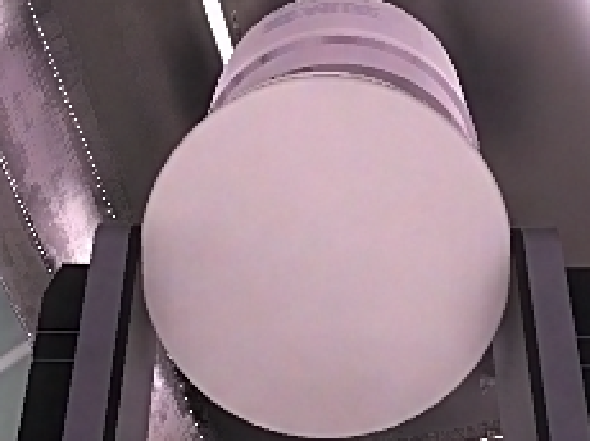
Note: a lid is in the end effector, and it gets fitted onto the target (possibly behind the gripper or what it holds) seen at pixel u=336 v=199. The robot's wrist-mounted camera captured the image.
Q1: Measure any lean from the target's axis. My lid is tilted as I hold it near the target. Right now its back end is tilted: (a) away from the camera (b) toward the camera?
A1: b
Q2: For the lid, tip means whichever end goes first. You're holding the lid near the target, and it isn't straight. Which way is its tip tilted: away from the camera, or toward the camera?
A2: away
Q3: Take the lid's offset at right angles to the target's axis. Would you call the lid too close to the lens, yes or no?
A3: No
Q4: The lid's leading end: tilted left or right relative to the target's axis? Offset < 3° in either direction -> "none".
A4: none
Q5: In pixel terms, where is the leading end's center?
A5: (324, 245)
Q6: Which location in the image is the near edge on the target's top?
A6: (340, 62)
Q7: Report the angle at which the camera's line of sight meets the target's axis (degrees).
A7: 26
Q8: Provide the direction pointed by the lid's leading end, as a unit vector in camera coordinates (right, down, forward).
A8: [0.04, -0.17, 0.99]
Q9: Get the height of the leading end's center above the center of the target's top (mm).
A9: 8.7
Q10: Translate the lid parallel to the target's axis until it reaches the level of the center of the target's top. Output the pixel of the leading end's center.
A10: (325, 219)
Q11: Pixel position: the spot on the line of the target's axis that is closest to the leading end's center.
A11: (336, 225)
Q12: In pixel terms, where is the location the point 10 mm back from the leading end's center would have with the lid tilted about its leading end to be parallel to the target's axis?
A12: (323, 279)
